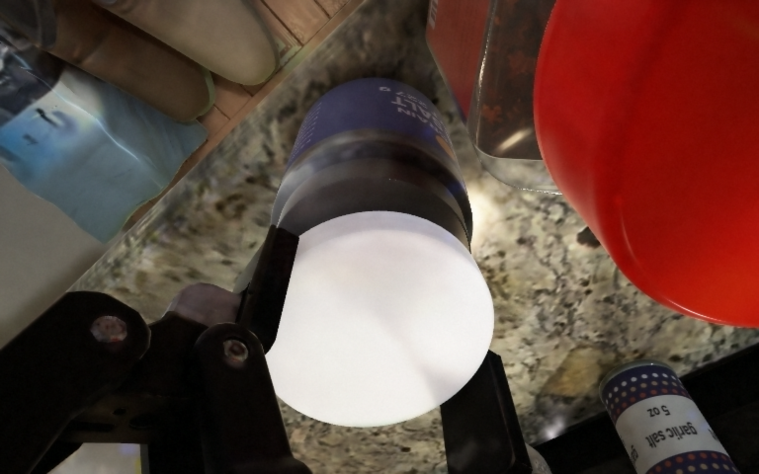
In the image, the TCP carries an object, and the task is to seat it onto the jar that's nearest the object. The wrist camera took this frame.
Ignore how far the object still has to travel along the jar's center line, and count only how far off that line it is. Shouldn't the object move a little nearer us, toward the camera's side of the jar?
Yes
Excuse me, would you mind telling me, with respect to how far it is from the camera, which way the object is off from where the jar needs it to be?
Too far from the camera
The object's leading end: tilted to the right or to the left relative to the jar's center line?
left
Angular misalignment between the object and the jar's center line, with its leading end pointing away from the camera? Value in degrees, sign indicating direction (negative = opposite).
8
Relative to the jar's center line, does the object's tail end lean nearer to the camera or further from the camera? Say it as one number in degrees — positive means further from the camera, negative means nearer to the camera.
-8
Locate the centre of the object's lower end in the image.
[372, 315]
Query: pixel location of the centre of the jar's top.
[371, 267]
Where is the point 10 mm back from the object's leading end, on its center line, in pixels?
[375, 337]
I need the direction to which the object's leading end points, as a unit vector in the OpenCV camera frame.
[-0.10, -0.44, 0.89]
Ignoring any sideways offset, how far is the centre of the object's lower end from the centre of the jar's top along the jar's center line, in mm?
8.7 mm
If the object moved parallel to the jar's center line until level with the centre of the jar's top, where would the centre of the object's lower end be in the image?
[372, 295]
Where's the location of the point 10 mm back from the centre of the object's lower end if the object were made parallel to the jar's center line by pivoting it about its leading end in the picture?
[372, 341]
